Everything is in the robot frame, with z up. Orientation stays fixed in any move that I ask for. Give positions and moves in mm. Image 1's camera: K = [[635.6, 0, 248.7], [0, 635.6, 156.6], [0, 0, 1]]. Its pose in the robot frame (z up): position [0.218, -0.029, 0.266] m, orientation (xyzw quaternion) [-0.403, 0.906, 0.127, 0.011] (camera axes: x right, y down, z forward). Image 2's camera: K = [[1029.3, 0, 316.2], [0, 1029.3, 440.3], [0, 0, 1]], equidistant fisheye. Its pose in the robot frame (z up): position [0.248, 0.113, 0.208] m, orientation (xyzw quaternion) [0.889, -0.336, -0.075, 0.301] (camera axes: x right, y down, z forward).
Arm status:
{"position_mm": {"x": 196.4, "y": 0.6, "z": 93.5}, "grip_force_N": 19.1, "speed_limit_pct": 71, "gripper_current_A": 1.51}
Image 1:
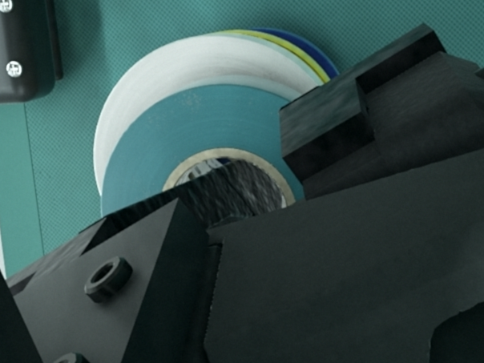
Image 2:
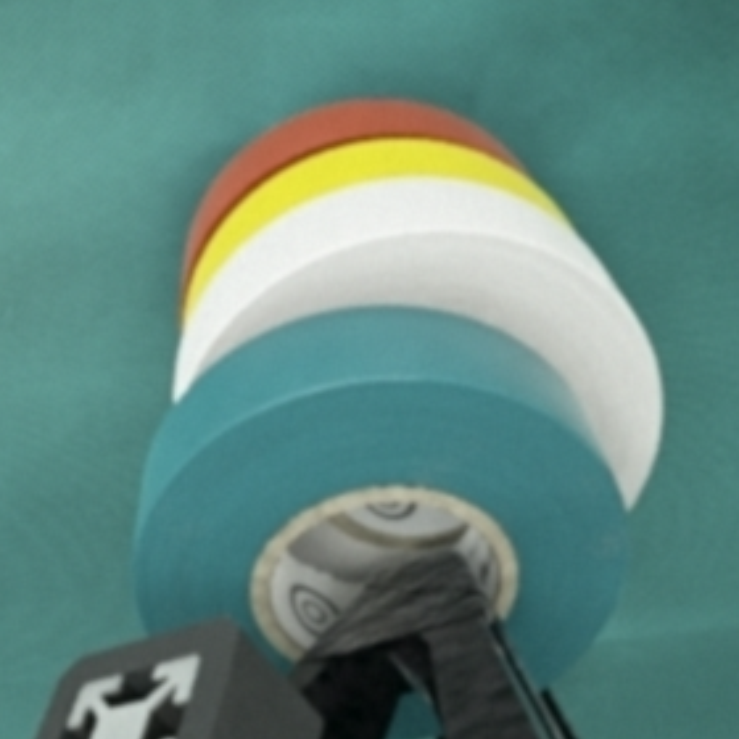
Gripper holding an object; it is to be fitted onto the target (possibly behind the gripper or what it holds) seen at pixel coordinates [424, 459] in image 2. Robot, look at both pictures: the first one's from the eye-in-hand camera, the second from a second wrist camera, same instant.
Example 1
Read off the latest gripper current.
1.51 A
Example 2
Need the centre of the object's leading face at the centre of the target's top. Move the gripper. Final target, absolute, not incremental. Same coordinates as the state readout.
{"x": 206.5, "y": 0.3, "z": 90.2}
